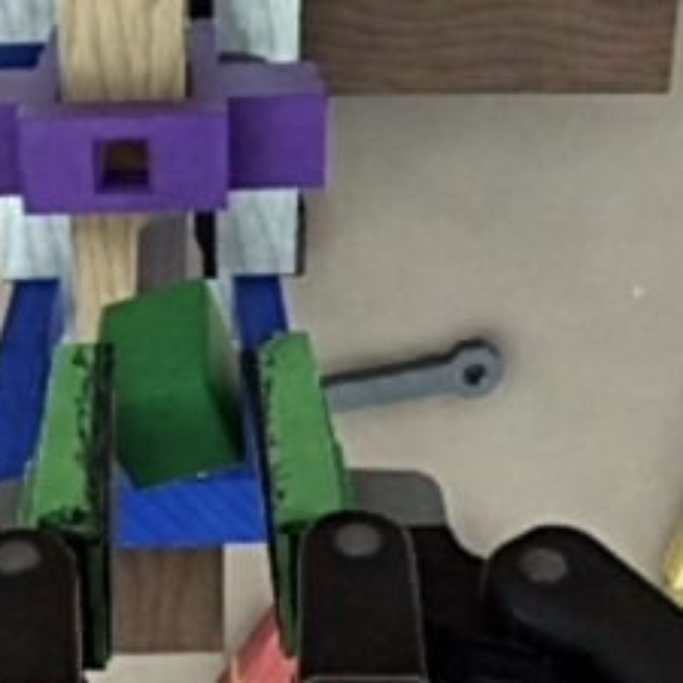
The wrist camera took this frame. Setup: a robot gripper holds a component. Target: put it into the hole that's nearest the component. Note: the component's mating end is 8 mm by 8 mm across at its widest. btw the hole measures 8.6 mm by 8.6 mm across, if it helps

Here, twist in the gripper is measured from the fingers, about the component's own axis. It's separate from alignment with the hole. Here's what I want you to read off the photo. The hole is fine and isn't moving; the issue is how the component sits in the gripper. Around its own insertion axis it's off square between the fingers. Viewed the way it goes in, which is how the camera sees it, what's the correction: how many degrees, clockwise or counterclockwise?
19 degrees clockwise

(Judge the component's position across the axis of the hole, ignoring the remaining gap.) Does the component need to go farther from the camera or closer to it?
Closer to the camera, by 3.8 mm.

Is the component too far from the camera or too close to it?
Too far from the camera, by 3.8 mm.

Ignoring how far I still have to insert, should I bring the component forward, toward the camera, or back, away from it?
I should bring it forward.

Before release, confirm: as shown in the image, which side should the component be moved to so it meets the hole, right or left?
Left

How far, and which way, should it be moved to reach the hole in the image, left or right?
8.4 mm left

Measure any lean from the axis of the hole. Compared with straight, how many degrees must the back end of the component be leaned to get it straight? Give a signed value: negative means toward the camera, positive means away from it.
-7°

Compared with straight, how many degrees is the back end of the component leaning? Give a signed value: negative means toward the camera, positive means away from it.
+7°

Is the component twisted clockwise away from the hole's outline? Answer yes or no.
No

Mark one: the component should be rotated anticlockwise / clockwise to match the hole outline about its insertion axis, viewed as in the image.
clockwise
